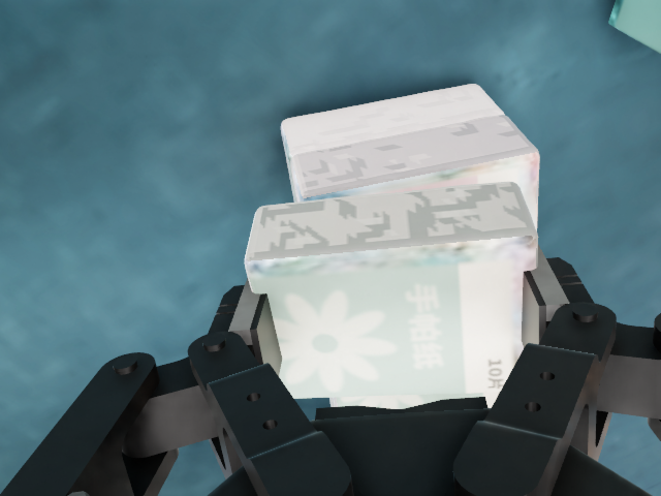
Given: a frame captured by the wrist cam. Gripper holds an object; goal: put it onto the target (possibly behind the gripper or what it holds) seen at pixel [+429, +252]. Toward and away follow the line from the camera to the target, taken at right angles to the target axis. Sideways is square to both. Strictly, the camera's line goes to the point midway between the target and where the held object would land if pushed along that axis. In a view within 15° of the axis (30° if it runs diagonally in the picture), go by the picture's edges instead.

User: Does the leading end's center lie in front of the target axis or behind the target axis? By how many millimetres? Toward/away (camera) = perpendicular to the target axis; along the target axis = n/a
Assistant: 6.3 mm in front

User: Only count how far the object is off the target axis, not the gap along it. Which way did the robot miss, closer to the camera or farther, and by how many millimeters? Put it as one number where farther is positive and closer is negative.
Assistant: -6.3 mm

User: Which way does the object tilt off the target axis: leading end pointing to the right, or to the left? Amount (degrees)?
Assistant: 10° right
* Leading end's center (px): (393, 268)
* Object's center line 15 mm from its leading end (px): (396, 301)
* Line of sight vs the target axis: 39°
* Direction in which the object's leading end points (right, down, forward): [0.03, -0.58, 0.82]
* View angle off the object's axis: 37°
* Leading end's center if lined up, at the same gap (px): (436, 268)
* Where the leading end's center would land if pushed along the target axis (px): (387, 252)
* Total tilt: 11°
